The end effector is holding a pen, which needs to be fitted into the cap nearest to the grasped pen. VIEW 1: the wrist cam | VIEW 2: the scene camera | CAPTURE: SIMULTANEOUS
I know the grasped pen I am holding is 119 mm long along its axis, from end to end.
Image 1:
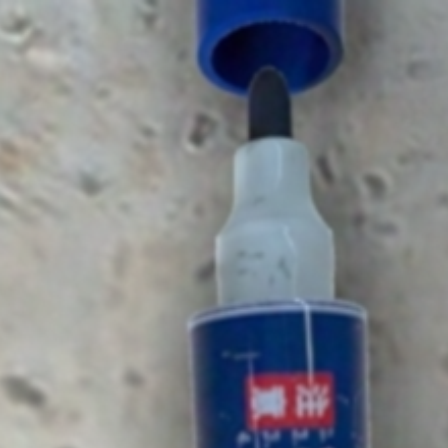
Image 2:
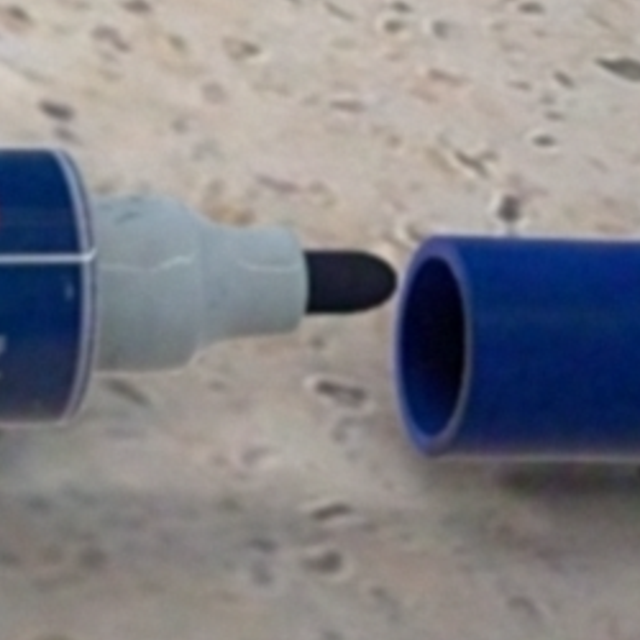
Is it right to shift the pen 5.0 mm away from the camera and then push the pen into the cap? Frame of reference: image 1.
Not yet. Tilt the pen's tail end 3° toward the camera, pivoting on its leading end. Then make that move, and slide it straight in.
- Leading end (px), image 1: (267, 68)
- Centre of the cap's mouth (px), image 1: (270, 60)
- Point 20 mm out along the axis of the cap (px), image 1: (275, 257)
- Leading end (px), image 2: (397, 281)
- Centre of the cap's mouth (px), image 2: (432, 346)
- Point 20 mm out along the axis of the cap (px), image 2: (155, 340)
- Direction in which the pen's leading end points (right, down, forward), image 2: [0.96, -0.02, 0.29]
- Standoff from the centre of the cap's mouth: 3.6 mm
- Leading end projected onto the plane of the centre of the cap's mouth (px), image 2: (446, 282)
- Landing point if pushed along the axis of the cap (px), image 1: (266, 29)

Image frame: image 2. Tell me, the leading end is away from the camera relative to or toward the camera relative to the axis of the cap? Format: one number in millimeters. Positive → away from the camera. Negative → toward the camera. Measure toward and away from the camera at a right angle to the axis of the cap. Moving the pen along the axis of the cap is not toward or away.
-2.5
